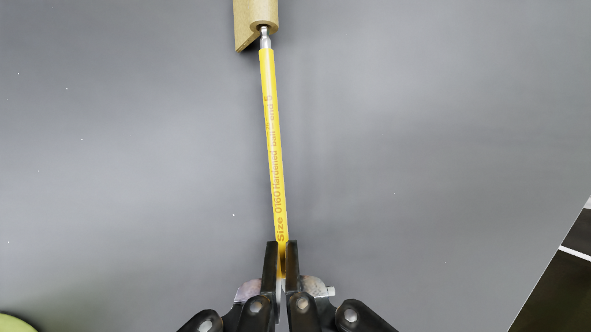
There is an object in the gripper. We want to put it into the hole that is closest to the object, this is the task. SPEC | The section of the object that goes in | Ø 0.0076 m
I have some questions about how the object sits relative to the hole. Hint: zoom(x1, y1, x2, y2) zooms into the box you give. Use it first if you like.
zoom(220, 0, 320, 100)
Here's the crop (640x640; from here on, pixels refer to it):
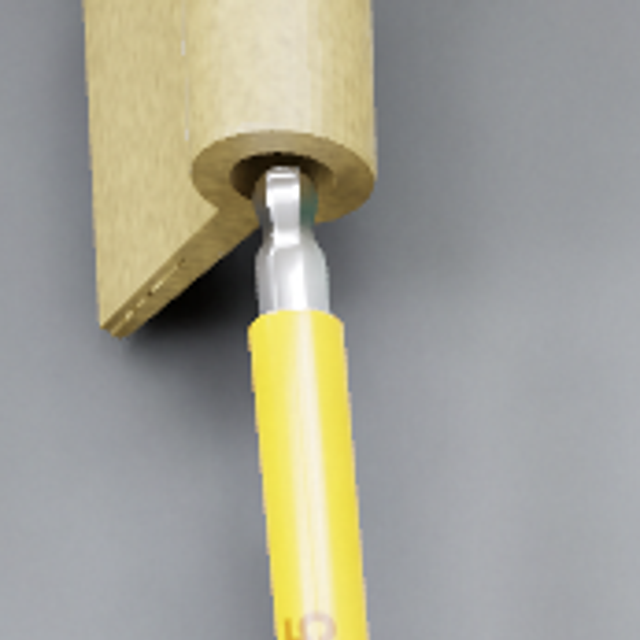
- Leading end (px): (282, 175)
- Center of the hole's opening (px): (283, 180)
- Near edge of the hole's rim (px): (282, 151)
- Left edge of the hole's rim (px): (228, 178)
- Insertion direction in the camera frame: [-0.02, -0.99, -0.11]
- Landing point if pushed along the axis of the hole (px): (282, 161)
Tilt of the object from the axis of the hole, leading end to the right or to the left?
Left
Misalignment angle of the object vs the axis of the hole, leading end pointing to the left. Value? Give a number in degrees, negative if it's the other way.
+3.2
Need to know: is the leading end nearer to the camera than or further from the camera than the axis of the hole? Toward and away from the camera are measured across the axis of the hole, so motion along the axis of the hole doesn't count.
Nearer
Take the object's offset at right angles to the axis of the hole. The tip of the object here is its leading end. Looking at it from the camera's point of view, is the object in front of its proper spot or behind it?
front
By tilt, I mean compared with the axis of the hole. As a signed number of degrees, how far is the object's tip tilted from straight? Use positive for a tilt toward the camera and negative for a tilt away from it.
+2.8°
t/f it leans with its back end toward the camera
false
